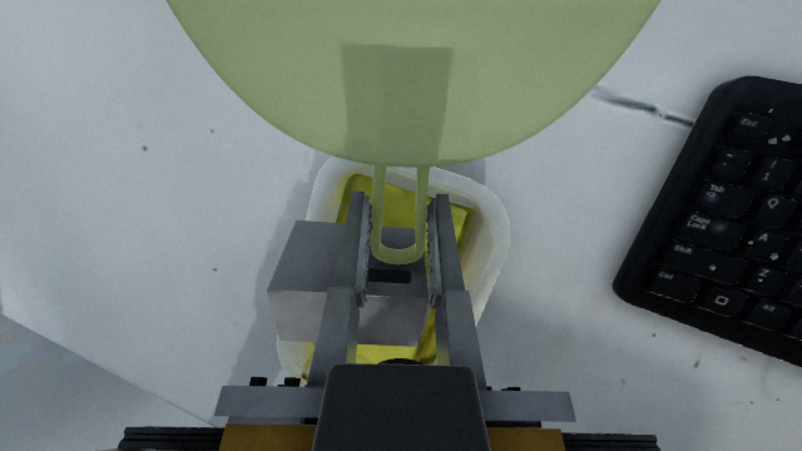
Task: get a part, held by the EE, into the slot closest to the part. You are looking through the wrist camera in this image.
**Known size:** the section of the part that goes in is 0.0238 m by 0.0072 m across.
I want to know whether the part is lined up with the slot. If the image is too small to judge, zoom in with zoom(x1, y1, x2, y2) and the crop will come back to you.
zoom(290, 110, 530, 350)
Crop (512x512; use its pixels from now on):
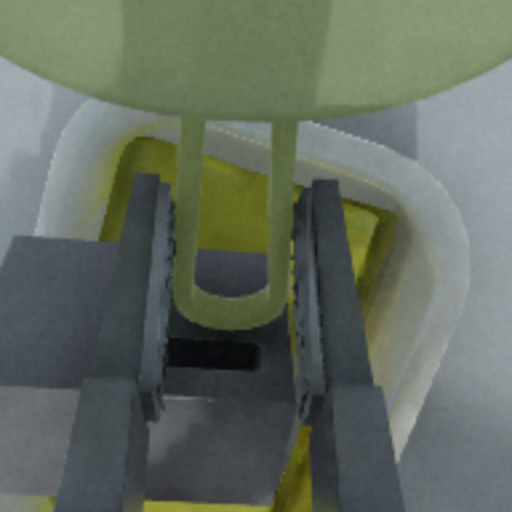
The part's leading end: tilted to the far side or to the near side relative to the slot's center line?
far side
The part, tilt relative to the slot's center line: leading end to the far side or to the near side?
far side
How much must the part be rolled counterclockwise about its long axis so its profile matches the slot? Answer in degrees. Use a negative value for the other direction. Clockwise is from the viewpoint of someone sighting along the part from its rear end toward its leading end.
1
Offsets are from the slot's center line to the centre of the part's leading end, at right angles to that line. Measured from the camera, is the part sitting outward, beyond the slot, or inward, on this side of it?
Outward
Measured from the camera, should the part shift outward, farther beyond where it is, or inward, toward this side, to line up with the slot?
Inward
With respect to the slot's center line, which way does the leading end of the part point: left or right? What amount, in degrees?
right, 4°
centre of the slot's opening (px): (202, 353)
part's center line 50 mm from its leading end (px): (237, 122)
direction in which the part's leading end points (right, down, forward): [-0.04, 0.71, 0.70]
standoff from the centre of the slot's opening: 0.2 cm
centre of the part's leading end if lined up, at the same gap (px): (203, 347)
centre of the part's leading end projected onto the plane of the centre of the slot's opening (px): (228, 326)
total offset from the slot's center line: 1.0 cm
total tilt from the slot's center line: 7°
